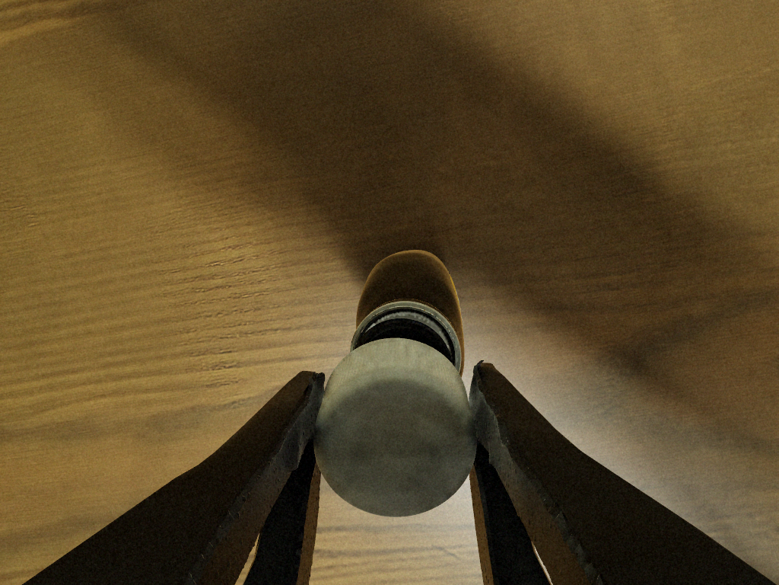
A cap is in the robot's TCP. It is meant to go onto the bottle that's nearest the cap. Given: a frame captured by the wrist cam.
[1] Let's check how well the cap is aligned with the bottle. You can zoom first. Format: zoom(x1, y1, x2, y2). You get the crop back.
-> zoom(220, 300, 470, 550)
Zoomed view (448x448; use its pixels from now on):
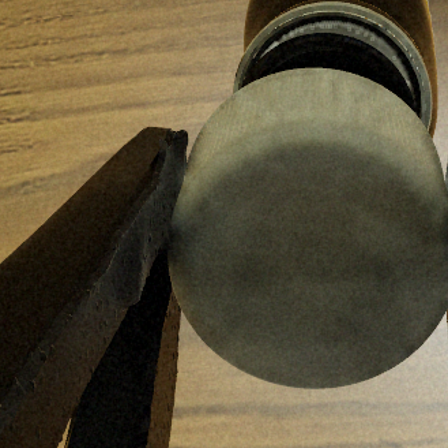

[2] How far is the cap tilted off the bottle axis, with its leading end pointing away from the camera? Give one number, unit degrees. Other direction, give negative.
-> -5
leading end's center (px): (313,190)

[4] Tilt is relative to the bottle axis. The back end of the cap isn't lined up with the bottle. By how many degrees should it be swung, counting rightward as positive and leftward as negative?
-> -7°

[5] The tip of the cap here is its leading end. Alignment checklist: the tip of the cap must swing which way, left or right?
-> right
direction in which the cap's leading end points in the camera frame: [0.01, -0.21, 0.98]
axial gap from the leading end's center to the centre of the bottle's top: 14.6 mm
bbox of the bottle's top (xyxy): [233, 33, 417, 214]
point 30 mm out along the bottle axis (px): (299,209)
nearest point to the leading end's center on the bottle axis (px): (314,159)
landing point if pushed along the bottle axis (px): (324,152)
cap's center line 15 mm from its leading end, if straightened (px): (299,244)
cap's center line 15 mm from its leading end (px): (313,260)
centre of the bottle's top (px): (324,125)
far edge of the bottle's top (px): (300,211)
